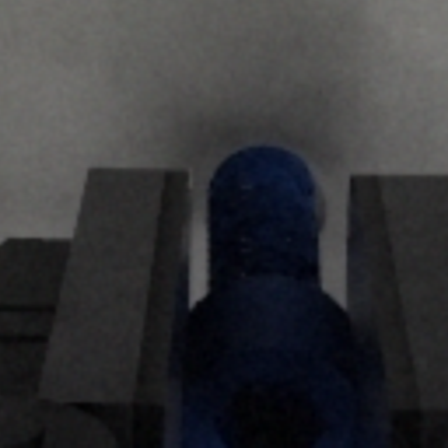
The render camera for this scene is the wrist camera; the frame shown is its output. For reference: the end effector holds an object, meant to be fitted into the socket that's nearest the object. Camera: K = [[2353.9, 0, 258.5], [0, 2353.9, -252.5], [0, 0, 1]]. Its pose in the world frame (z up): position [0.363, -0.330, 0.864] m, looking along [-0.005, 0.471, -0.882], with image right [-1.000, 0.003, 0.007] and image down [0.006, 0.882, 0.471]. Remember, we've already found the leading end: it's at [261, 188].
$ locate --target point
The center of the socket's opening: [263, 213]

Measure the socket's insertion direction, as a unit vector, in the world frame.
[0.00, 0.00, -1.00]

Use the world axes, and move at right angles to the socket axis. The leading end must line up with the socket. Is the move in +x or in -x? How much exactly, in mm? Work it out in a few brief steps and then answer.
Move right ≈ 0.2 mm, along [-1.00, -0.01, 0.00]
Move away from the camera ≈ 3.2 mm, along [-0.01, 1.00, 0.00]
x: 0.2 × -1.0 + 3.2 × -0.01 = -0.2 mm
=> -x, 0.2 mm

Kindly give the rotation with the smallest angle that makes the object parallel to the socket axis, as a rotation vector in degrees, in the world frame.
[-5, 1, 0]

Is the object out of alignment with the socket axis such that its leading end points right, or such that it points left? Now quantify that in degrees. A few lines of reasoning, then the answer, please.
Leading end at [261, 188]
20 mm back along its center line: [267, 361]
If it were straight, that would be at [263, 382]
The difference has a component of 4.0 px right
At about 15.27 px/mm, that's 4.0 / 15.27 = 0.3 mm
Its rear end leans asin(0.3 / 20) = 1° that way, so its leading end points left
=> Left, 1°

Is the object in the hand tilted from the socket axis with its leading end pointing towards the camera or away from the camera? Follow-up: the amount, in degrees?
Away, 5°

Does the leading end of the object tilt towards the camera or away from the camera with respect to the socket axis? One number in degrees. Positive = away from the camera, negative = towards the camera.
+5

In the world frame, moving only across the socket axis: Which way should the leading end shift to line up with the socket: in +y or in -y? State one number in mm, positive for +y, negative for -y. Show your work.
Move right ≈ 0.2 mm, along [-1.00, -0.01, 0.00]
Move away from the camera ≈ 3.2 mm, along [-0.01, 1.00, 0.00]
y: 0.2 × -0.01 + 3.2 × 1.0 = 3.2 mm
=> +3.2

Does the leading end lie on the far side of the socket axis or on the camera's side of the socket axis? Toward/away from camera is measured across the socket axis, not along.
Camera's side

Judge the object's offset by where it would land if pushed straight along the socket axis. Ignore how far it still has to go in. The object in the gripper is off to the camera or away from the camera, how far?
To the camera, 3.2 mm.
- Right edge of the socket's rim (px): [324, 212]
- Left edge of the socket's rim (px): [202, 213]
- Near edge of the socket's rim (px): [263, 164]
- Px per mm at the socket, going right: 13.5
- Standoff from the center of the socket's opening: 1.1 mm
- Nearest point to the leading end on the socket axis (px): [264, 222]
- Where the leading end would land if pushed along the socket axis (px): [261, 179]
